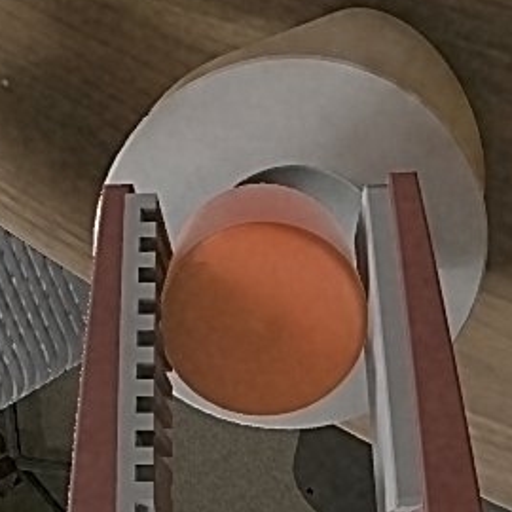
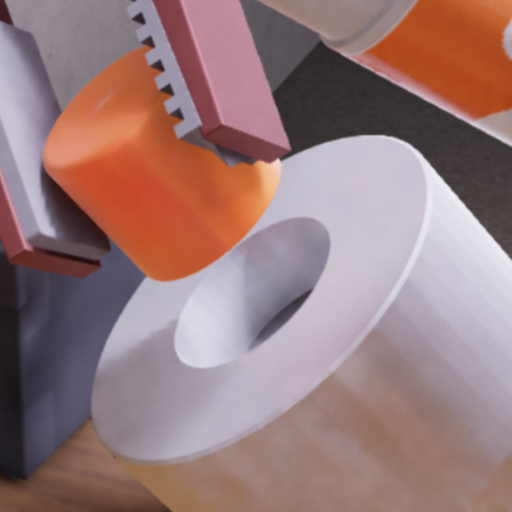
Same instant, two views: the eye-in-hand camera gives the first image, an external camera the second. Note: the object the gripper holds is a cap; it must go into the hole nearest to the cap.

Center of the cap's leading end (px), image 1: (261, 270)
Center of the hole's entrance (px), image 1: (293, 254)
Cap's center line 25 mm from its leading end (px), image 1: (263, 326)
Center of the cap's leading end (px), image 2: (210, 213)
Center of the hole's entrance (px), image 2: (250, 290)
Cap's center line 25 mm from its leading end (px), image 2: (105, 103)
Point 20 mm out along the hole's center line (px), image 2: (171, 208)
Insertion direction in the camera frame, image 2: [0.65, 0.64, 0.40]
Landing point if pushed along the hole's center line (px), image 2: (278, 285)
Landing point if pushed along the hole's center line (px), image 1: (259, 239)

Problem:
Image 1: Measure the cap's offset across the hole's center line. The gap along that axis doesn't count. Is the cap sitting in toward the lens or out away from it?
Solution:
in

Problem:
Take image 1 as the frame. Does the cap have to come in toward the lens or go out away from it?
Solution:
out

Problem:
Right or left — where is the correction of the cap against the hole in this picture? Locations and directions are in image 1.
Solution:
Right

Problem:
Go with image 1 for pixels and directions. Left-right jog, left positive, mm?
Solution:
-5.4 mm

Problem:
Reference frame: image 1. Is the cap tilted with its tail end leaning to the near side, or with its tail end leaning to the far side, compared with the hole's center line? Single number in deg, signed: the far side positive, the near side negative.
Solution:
-1

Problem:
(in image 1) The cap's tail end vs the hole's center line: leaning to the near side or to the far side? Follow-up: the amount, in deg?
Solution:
Near side, 1°

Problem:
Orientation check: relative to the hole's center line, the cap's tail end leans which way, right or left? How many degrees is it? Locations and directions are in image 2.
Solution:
0°

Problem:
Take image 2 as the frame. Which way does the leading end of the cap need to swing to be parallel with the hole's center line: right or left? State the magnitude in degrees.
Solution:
0°
